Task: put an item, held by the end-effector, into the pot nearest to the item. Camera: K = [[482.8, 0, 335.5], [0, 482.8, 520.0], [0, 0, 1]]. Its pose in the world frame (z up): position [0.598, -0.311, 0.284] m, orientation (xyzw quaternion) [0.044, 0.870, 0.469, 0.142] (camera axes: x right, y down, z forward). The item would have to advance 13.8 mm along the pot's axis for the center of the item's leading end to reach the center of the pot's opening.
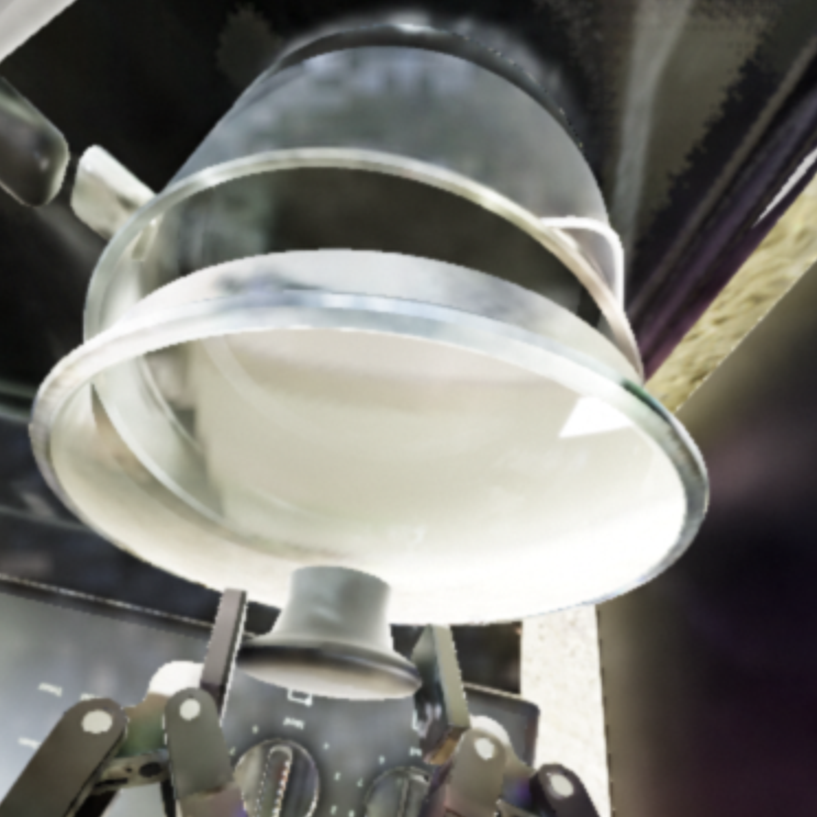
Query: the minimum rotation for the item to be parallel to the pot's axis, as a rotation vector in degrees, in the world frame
[6, 3, 0]
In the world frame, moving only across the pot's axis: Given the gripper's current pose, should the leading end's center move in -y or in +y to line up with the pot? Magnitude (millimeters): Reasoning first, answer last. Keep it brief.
Move right ≈ -9.0 mm, along [-0.94, 0.34, 0.00]
Move away from the camera ≈ 0.3 mm, along [0.34, 0.94, 0.00]
y: -9.0 × 0.34 + 0.3 × 0.94 = -2.8 mm
Answer: -y, 2.8 mm
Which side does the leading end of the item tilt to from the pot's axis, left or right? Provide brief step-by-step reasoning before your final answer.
Leading end at [357, 485]
50 mm back along its center line: [340, 612]
If it were straight, that would be at [329, 606]
The difference has a component of 12.5 px right
At about 3.0 px/mm, that's 12.5 / 3.0 = 4.2 mm
Its rear end leans asin(4.2 / 50) = 5° that way, so its leading end points left
Answer: Left
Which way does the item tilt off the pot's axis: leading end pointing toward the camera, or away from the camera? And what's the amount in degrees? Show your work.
Leading end at [357, 485]
50 mm back along its center line: [340, 612]
If it were straight, that would be at [329, 606]
The difference has a component of 4.6 px away from the camera
At about 1.1 px/mm, that's 4.6 / 1.1 = 4.2 mm
Its rear end leans asin(4.2 / 50) = 5° that way, so its leading end points toward the camera
Answer: Toward, 5 deg
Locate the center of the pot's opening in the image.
[341, 453]
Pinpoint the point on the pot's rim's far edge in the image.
[318, 561]
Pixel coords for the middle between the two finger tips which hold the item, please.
[333, 612]
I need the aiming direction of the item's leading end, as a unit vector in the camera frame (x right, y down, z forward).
[0.13, -0.89, 0.44]
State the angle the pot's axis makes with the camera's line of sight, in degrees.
51 deg
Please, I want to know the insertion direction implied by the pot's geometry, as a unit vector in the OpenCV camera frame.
[0.21, -0.83, 0.52]
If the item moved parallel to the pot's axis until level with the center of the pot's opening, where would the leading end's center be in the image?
[364, 458]
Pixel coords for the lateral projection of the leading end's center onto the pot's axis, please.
[334, 480]
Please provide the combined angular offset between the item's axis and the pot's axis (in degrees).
7 deg
